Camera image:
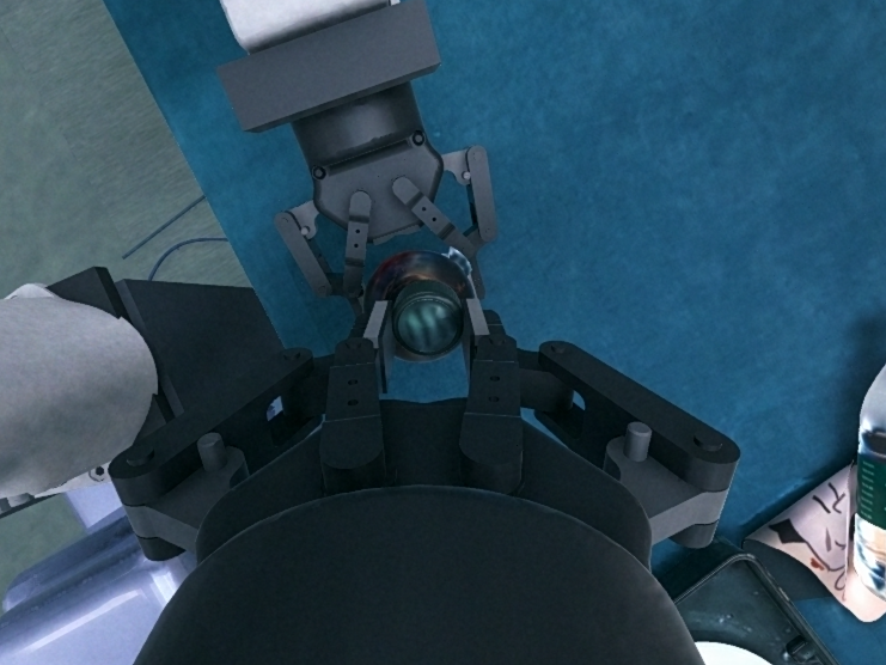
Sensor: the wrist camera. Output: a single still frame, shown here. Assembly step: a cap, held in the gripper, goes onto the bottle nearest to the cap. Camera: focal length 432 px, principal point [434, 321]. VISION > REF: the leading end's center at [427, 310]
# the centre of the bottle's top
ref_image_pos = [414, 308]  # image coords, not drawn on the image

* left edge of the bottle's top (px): [387, 308]
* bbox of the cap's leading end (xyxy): [394, 278, 461, 339]
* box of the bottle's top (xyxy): [387, 281, 442, 335]
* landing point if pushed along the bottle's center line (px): [428, 309]

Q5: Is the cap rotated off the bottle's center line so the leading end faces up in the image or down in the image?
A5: up

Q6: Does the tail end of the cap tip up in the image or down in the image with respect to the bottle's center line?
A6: down
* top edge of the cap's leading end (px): [427, 278]
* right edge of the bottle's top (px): [442, 308]
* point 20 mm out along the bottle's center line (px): [412, 309]
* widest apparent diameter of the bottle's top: 55 px
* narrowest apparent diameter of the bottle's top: 54 px
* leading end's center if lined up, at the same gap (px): [413, 309]

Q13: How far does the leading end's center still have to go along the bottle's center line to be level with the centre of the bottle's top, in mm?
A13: Hard to tell when looking along the axis: about 7 to 28 mm. A look from the side would settle it.
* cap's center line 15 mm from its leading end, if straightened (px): [427, 311]
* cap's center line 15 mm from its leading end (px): [427, 325]
